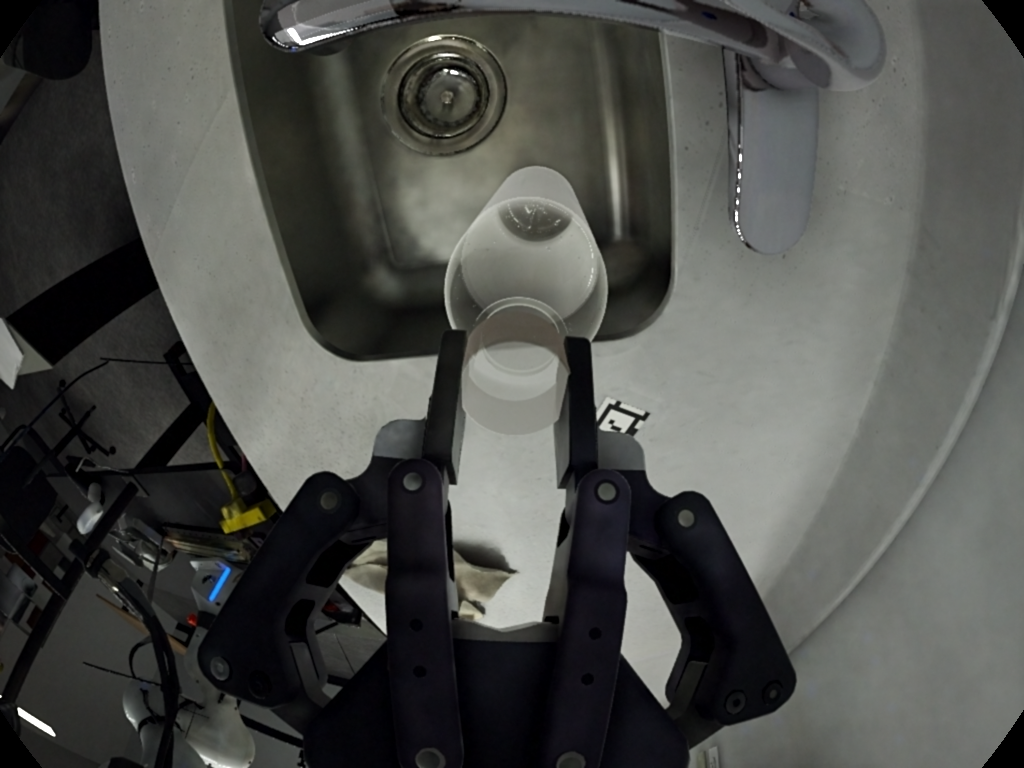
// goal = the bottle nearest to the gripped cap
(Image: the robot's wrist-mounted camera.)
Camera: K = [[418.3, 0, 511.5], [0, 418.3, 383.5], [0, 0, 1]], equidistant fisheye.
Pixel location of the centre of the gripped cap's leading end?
[515, 358]

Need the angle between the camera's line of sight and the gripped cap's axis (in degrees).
29

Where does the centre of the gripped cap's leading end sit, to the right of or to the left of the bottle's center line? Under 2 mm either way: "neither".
neither

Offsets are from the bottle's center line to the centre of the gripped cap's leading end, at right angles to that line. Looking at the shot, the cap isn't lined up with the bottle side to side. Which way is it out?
Left

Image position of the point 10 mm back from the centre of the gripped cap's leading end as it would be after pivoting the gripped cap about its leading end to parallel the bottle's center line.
[512, 377]

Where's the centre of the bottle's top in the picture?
[519, 345]

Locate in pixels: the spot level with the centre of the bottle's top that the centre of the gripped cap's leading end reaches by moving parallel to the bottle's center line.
[519, 329]

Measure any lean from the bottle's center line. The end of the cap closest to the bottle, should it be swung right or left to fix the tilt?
It should be swung right.

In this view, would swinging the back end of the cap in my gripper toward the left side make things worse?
No

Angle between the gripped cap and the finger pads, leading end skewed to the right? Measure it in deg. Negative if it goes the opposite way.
0

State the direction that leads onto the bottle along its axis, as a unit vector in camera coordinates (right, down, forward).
[0.08, -0.57, 0.82]

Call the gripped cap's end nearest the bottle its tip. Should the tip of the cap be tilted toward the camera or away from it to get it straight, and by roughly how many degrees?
Toward the camera, 3°

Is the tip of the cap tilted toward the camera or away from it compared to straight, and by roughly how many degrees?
Away from the camera, 3°

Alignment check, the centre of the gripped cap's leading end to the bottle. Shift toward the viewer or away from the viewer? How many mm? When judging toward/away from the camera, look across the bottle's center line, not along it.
5.8 mm away

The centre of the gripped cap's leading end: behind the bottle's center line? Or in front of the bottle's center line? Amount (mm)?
5.8 mm in front

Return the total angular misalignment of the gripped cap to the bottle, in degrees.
5
